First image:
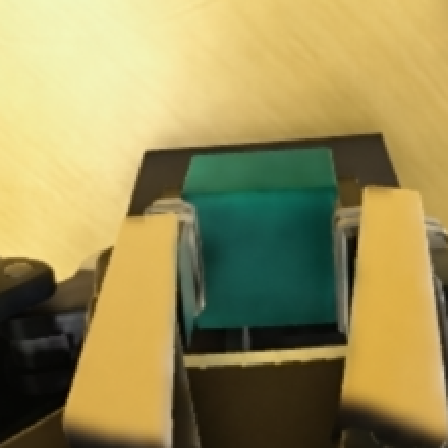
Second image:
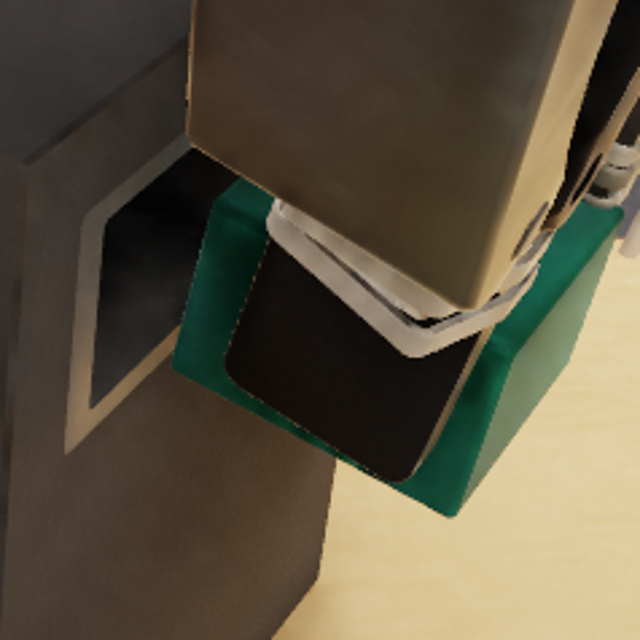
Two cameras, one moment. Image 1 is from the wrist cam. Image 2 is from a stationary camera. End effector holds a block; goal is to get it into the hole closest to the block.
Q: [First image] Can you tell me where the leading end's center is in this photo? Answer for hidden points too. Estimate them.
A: [269, 299]
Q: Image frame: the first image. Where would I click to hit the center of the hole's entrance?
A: [313, 312]
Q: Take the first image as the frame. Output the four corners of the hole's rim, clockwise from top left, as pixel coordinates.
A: [244, 286], [375, 277], [389, 339], [243, 350]
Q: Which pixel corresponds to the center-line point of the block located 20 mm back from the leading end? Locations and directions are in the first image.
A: [263, 226]
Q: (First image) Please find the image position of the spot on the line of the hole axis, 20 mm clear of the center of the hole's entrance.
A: [310, 245]
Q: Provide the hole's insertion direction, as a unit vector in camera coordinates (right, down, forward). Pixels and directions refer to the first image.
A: [0.09, 0.92, 0.38]
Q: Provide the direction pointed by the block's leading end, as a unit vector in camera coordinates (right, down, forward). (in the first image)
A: [0.09, 0.96, 0.27]
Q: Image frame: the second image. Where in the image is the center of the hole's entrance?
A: [184, 239]
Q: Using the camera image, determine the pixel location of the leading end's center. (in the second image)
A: [265, 216]
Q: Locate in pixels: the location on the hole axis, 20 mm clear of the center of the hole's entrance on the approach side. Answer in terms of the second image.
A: [357, 307]
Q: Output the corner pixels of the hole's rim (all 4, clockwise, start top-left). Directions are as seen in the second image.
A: [104, 221], [274, 77], [252, 254], [88, 413]
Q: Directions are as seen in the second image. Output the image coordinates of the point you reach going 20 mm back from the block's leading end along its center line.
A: [428, 299]
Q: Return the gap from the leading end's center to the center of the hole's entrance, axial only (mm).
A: 3.9 mm
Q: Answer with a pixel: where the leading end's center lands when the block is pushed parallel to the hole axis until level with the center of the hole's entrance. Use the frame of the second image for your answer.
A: [233, 203]
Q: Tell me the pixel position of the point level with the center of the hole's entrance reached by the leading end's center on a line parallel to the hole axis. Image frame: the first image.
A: [270, 312]
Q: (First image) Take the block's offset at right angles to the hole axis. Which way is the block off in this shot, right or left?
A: It's off to the left.
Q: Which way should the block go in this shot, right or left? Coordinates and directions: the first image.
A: It should go right.
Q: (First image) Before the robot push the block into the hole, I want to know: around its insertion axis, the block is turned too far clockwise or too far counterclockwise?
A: Too far clockwise
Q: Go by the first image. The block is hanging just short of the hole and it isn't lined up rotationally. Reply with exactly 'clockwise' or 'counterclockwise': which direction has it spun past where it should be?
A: clockwise
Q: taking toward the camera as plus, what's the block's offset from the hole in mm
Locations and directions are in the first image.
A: -1.2 mm
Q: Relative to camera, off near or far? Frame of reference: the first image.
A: Far
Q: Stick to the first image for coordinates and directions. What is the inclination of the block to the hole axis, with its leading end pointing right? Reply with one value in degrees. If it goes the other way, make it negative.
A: 0
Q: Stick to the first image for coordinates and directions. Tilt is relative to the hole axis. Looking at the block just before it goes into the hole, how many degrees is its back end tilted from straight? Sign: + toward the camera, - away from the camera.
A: -7°
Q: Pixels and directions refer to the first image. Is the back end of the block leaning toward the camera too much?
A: No
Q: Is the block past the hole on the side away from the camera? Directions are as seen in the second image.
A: Yes
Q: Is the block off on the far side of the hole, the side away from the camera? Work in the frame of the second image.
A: Yes
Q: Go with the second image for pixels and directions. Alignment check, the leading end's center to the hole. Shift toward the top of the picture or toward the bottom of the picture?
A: down
